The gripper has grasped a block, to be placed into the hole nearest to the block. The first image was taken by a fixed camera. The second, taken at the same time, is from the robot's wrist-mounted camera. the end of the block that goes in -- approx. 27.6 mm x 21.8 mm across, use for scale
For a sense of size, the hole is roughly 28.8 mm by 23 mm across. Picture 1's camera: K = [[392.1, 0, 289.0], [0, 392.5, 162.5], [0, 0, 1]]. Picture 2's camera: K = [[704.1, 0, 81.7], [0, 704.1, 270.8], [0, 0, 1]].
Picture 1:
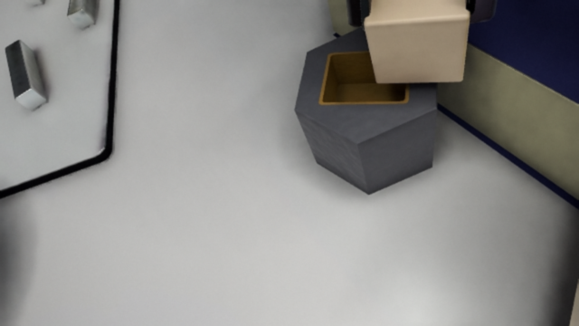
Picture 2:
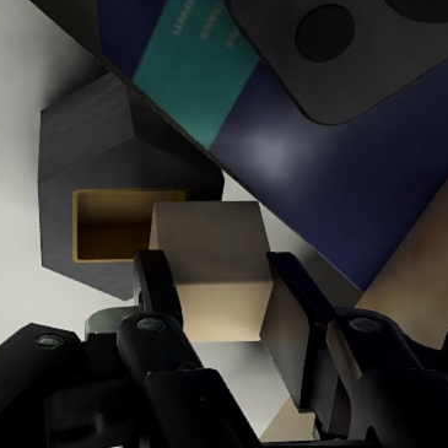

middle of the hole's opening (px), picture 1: [365, 76]
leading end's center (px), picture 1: [419, 56]
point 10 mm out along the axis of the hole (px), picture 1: [362, 56]
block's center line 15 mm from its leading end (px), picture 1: [420, 25]
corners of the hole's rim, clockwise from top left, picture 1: [330, 54], [408, 50], [405, 101], [322, 102]
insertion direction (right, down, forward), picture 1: [0.26, 0.49, 0.83]
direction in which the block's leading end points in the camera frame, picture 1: [0.28, 0.40, 0.87]
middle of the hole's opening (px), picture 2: [129, 226]
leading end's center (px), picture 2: [200, 231]
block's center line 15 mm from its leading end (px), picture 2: [209, 271]
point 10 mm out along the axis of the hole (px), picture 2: [132, 249]
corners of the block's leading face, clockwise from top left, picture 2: [153, 200], [258, 198], [244, 259], [146, 260]
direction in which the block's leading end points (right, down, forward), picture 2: [-0.03, -0.72, 0.70]
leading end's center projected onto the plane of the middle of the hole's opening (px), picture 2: [197, 218]
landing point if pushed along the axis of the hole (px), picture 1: [419, 68]

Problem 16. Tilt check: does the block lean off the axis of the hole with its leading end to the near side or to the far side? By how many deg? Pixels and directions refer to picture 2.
6 degrees to the near side

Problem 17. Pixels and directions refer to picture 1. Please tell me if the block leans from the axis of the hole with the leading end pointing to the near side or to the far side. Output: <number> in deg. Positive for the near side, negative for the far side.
-6

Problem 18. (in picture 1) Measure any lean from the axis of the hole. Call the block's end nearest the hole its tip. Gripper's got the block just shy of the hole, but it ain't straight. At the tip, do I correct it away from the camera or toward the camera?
Toward
